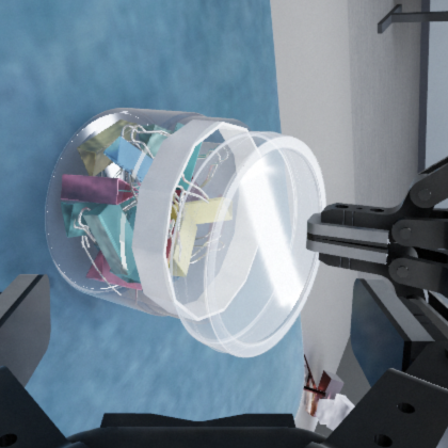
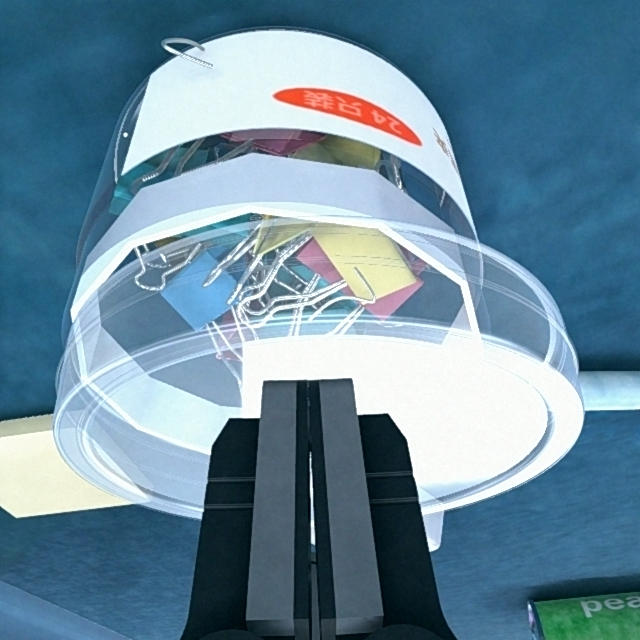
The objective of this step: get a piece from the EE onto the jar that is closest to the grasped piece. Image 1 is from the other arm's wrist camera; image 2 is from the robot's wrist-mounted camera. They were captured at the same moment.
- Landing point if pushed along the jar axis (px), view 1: (229,234)
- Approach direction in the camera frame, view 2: [-0.03, -0.76, 0.65]
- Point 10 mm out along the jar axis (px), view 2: (279,402)
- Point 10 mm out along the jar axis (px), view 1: (242,223)
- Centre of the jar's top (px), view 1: (223,220)

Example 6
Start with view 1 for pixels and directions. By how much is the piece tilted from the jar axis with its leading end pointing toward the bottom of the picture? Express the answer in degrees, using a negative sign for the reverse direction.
-3

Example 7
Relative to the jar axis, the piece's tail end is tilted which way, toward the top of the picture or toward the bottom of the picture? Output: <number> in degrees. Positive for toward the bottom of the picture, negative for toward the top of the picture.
+3

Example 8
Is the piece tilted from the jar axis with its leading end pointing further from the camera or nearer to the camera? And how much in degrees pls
7° further
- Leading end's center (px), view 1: (242,237)
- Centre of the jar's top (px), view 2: (280,365)
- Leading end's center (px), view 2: (317,375)

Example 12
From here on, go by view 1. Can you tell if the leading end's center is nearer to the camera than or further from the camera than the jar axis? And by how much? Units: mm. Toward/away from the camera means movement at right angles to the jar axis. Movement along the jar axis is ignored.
8.5 mm further

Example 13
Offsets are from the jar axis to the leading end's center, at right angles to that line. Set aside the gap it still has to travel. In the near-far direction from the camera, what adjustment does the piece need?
Move it nearer the camera.
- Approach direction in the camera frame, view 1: [-0.87, -0.10, 0.49]
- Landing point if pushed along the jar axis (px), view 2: (316,348)
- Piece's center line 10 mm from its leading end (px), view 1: (260,241)
